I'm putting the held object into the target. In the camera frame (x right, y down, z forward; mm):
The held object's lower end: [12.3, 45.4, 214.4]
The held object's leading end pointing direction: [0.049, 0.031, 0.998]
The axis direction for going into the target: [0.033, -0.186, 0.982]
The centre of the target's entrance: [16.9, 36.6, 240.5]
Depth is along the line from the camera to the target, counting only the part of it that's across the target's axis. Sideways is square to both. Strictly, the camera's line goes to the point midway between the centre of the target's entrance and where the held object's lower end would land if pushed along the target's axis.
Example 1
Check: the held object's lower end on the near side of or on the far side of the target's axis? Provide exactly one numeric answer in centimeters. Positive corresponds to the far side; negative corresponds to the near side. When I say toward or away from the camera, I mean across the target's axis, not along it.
0.4
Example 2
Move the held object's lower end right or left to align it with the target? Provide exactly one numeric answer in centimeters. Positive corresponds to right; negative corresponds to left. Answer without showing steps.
0.4
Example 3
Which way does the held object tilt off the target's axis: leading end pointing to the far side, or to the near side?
far side
